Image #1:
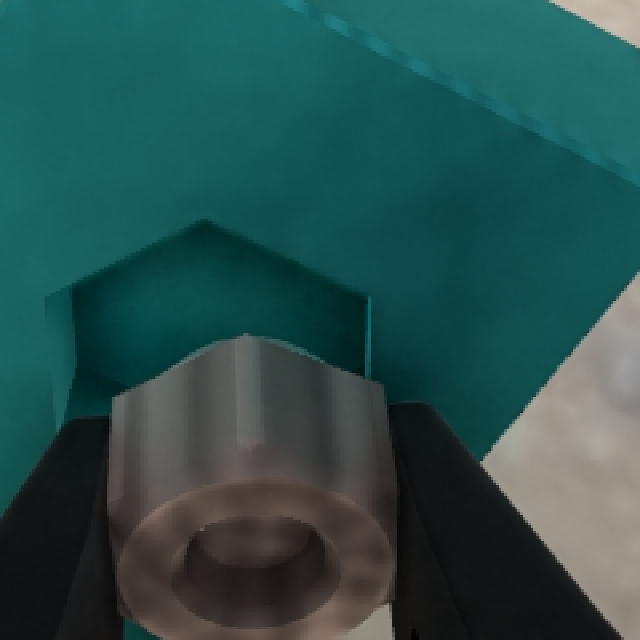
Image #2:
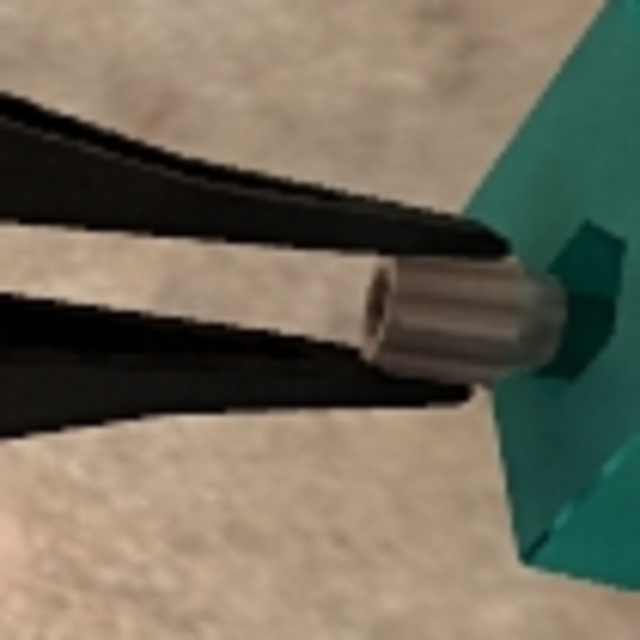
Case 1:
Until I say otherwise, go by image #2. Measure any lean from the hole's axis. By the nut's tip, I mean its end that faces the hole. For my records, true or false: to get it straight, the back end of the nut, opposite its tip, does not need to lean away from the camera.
True
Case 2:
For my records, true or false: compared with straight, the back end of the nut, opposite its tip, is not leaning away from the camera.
False
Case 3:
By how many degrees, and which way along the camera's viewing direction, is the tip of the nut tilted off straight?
5.3° toward the camera
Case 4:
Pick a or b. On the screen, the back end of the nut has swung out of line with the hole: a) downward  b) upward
a
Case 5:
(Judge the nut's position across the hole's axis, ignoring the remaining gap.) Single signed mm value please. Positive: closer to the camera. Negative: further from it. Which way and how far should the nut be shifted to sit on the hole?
2
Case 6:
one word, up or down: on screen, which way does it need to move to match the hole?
up
